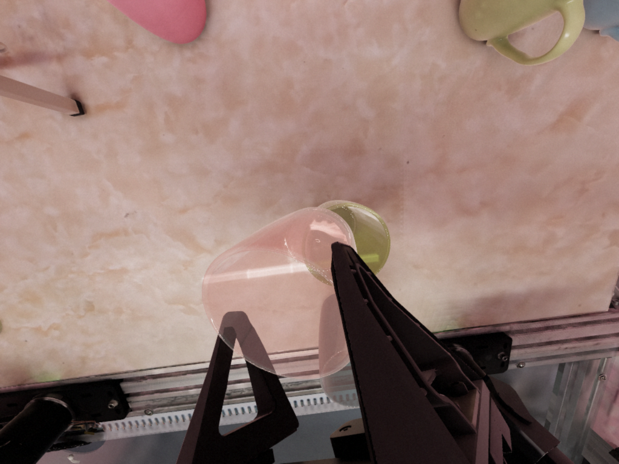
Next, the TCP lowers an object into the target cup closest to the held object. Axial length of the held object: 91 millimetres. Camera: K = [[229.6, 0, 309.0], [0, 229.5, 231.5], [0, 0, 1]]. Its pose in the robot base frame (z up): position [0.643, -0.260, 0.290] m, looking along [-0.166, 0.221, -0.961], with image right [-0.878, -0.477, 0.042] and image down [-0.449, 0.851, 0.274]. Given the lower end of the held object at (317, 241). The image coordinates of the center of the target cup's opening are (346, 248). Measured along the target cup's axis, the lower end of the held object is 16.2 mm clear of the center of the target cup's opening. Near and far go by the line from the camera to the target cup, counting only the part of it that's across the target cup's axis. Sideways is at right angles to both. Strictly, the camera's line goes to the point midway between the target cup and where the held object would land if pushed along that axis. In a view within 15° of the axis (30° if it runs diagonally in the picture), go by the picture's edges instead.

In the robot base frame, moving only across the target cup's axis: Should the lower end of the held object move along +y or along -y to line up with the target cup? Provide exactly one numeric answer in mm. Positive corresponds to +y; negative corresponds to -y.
-3
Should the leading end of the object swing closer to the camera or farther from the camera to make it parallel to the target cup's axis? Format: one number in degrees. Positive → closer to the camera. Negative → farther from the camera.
-1
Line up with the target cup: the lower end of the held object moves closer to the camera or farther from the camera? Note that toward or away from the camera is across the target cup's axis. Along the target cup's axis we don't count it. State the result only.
farther
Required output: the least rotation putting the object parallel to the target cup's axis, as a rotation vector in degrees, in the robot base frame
[16, -12, 0]
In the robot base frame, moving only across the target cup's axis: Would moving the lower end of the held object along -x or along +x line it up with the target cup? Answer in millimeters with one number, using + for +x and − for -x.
-31
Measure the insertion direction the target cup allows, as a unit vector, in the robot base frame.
[0.00, 0.00, -1.00]
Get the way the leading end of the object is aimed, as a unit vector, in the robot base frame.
[-0.20, -0.28, -0.94]
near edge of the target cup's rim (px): (331, 210)
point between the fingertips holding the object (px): (279, 286)
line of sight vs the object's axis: 30°
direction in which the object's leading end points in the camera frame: [0.27, -0.40, 0.88]
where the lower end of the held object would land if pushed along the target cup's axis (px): (316, 235)
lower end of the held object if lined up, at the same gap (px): (350, 254)
